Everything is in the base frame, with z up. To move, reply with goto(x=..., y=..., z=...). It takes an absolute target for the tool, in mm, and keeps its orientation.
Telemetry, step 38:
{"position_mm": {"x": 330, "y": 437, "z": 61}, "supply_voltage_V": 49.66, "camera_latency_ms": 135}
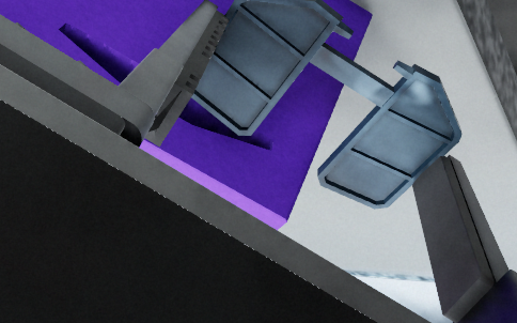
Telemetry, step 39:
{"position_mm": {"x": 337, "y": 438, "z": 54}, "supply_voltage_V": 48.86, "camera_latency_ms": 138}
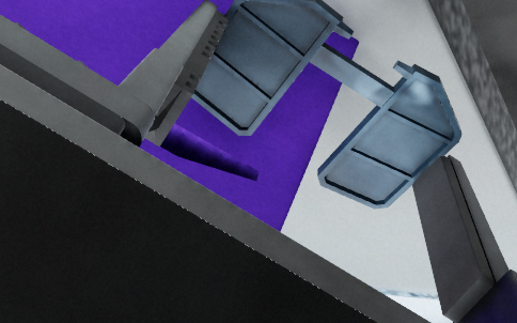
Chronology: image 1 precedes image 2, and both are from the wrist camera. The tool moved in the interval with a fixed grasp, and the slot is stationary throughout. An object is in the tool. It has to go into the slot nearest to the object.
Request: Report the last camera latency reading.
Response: 138 ms
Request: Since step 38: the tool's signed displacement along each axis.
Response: {"x": 7, "y": 1, "z": -7}
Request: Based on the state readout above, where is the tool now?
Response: {"x": 337, "y": 438, "z": 54}
